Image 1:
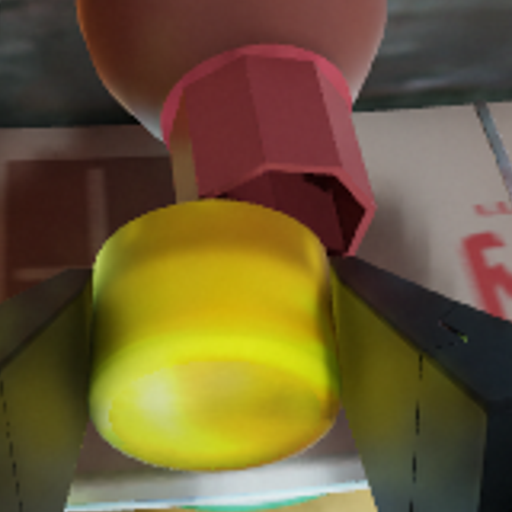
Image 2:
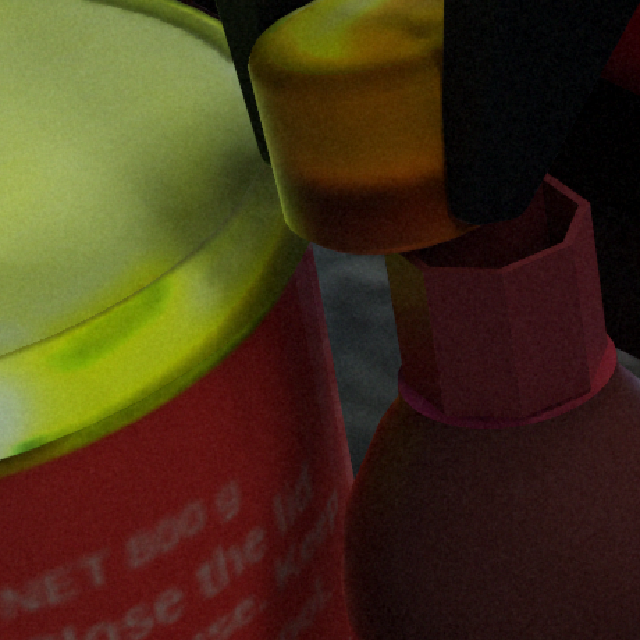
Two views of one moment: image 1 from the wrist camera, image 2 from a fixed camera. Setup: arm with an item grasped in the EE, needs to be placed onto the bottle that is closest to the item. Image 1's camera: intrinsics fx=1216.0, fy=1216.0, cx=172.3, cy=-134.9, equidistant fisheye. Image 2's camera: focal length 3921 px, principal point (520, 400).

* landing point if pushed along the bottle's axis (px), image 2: (410, 215)

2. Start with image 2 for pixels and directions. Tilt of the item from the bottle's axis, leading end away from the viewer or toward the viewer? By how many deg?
3.7° toward

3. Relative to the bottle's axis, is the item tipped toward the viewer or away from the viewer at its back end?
away
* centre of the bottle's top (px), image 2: (486, 221)

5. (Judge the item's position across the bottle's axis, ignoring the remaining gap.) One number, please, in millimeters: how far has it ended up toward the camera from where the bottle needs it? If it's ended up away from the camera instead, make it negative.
-4.8 mm
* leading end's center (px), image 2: (408, 201)
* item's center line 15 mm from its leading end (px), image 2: (386, 104)
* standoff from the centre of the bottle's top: 2.2 mm
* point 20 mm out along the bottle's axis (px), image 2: (467, 93)
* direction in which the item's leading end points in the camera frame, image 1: [0.00, -0.54, 0.84]
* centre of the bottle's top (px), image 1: (279, 228)

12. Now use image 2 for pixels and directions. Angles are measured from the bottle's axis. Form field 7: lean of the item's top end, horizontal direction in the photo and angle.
Left, 3.6°

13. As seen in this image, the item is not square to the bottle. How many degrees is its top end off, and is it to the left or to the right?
3.6 degrees, to the left
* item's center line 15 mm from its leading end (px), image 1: (213, 349)
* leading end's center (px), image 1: (211, 266)

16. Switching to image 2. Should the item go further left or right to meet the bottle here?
right
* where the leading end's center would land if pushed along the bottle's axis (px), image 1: (210, 255)

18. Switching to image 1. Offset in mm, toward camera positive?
-3.5 mm

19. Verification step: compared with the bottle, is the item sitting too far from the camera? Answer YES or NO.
YES

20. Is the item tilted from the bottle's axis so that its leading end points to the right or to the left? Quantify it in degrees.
5.1° right
